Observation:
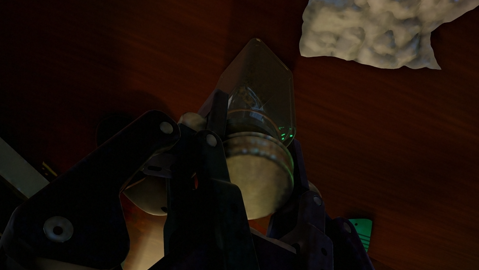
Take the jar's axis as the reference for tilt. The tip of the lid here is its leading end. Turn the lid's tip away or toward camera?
away
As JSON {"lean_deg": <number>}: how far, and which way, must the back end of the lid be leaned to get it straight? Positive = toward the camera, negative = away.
{"lean_deg": 5}
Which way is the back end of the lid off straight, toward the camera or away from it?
Away from the camera, by 5°.
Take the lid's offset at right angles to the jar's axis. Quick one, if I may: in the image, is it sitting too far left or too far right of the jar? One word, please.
right
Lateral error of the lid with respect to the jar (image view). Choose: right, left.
Right
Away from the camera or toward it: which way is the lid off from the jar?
away
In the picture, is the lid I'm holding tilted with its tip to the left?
Yes
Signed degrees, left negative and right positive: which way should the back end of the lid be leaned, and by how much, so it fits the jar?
-4°
